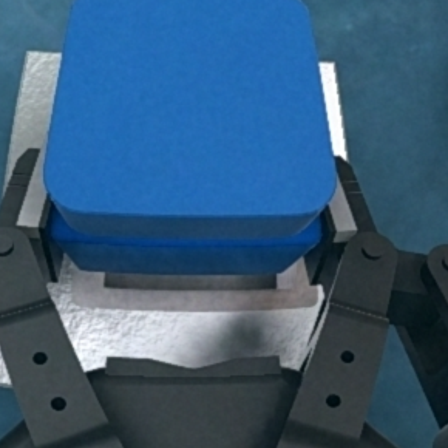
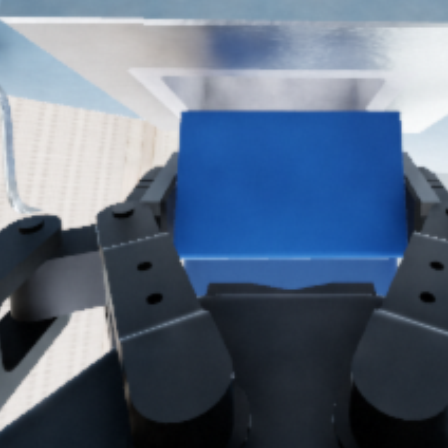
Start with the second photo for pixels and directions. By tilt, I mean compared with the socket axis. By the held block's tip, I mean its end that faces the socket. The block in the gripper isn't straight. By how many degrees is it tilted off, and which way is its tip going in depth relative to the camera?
5°, tip toward the camera
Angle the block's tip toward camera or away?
away
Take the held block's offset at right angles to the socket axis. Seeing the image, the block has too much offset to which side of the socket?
The right
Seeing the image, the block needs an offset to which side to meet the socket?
The left
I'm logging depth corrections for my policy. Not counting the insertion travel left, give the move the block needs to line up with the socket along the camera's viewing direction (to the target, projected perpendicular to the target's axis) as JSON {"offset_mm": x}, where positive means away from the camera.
{"offset_mm": -3.7}
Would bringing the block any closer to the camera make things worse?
No
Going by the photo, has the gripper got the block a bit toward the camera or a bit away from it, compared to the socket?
A bit away from the camera, 3.7 mm.
